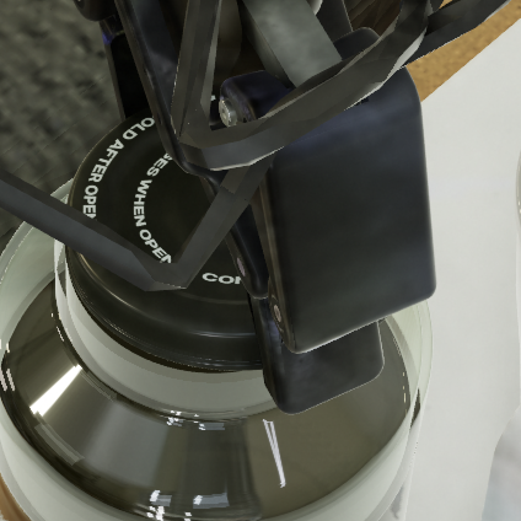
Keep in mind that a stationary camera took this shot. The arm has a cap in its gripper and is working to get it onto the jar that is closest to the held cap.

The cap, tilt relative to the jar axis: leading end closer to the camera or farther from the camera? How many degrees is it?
Closer, 11.8°

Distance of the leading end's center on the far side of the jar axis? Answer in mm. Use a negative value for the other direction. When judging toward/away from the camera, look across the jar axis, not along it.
-5.7

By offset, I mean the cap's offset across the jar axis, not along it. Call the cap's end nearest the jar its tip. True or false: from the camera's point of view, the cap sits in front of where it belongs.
True

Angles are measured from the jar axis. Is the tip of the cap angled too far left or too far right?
Too far right

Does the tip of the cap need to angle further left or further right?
Further left

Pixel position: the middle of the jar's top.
(212, 247)

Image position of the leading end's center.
(245, 239)

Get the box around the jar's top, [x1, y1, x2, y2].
[54, 118, 368, 382]

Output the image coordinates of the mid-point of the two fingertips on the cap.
(254, 282)

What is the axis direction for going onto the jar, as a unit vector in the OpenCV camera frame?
[-0.07, 0.52, 0.85]

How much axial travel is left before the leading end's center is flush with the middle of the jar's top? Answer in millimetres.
12.2 mm

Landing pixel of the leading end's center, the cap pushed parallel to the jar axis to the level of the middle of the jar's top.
(243, 273)

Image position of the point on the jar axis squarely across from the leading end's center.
(213, 212)
